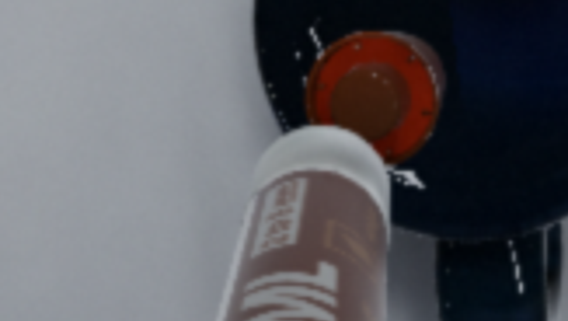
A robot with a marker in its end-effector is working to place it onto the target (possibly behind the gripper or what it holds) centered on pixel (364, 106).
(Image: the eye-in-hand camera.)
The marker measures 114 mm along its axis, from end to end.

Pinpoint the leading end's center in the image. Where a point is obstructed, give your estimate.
[321, 191]
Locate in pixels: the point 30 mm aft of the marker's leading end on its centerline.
[308, 281]
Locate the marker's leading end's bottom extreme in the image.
[321, 255]
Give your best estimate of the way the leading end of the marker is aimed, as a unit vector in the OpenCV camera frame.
[0.06, -0.43, 0.90]
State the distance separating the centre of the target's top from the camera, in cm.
20.7 cm
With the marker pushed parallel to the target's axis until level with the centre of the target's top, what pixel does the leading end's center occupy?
[344, 170]
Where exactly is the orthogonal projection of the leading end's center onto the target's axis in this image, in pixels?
[342, 122]
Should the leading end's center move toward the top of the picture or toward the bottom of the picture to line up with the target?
up
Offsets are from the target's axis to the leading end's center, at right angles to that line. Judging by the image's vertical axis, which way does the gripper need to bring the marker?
Up
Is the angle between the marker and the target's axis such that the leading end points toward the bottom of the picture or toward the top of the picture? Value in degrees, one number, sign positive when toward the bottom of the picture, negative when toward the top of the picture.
-8
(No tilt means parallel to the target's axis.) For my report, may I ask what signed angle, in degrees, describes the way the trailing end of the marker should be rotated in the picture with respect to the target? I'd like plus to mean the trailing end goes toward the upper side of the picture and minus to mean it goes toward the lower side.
+8°
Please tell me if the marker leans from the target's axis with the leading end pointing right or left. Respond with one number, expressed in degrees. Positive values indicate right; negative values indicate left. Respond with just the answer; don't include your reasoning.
-9
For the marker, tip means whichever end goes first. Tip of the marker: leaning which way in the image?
Left
